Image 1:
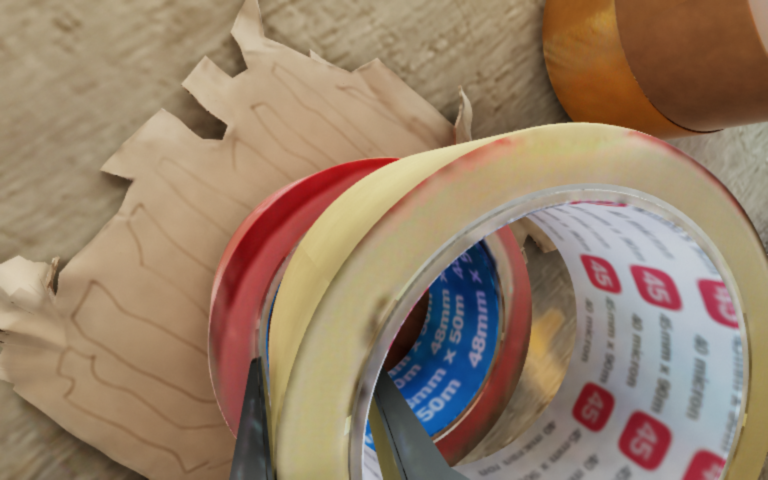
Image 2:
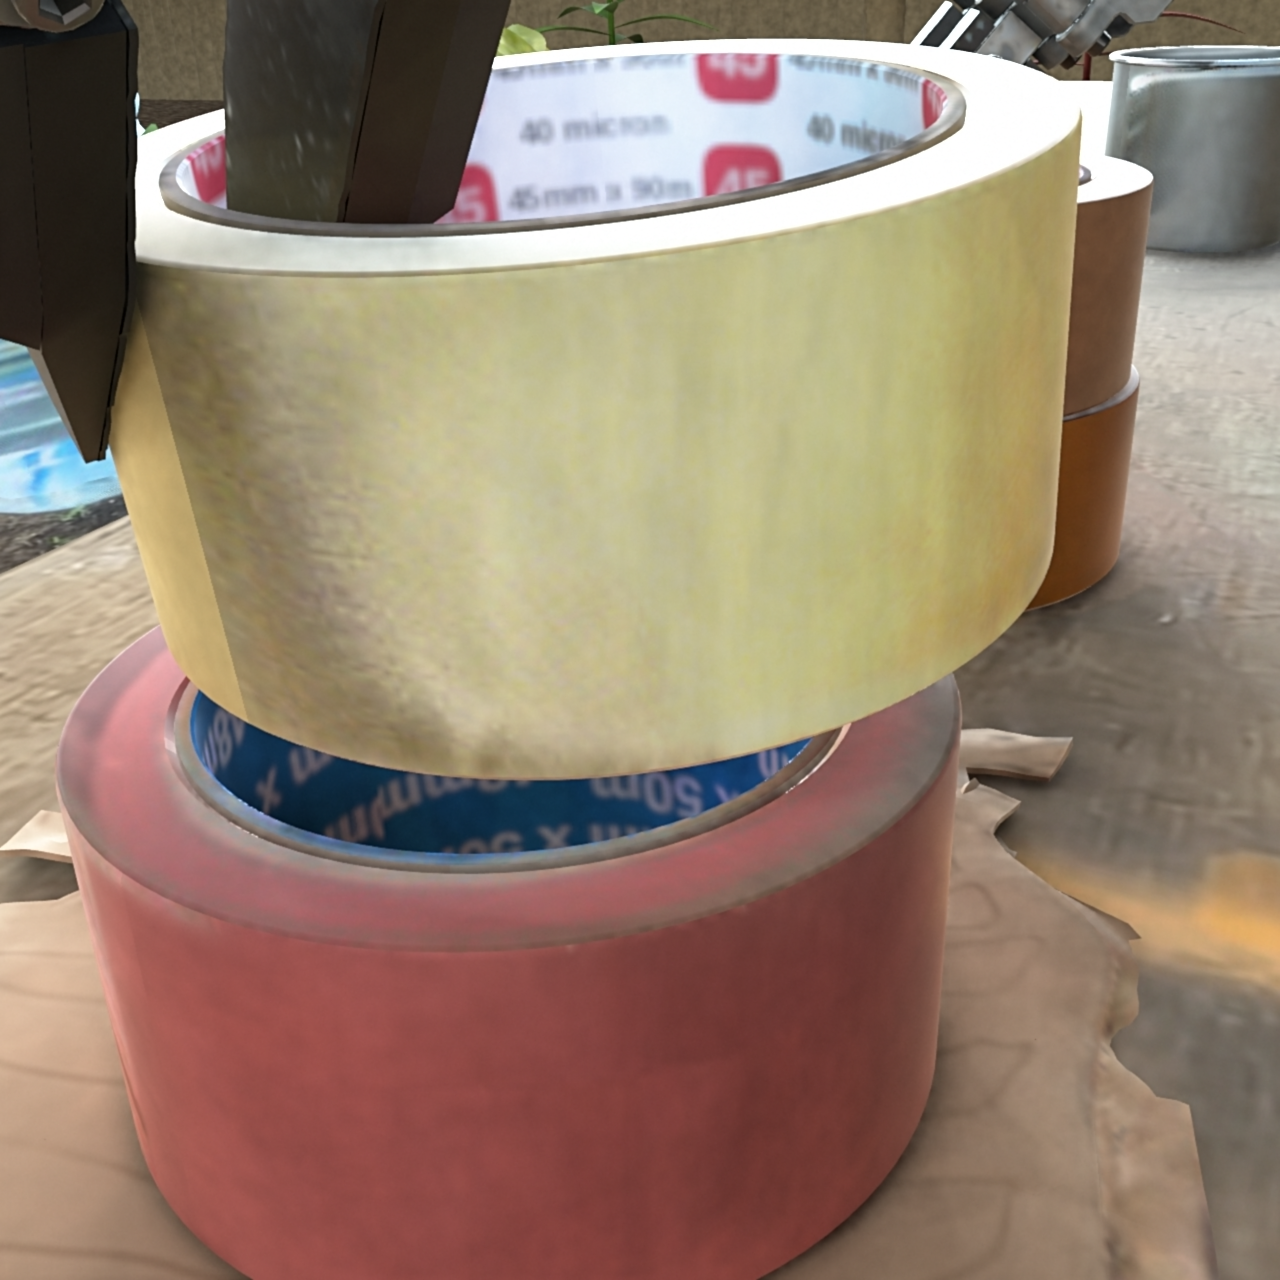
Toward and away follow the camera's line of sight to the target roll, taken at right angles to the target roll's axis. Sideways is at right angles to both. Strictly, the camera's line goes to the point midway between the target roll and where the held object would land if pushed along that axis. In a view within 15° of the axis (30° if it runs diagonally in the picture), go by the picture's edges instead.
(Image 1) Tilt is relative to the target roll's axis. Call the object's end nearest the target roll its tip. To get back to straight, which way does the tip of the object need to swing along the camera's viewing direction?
Toward the camera
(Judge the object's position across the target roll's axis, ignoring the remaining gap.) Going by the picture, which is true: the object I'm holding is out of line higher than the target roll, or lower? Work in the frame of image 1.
higher
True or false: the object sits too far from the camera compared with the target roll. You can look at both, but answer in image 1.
True
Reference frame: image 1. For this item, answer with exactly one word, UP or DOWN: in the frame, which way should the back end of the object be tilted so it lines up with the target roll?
UP
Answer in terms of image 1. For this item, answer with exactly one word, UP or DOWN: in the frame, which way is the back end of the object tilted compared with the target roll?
DOWN
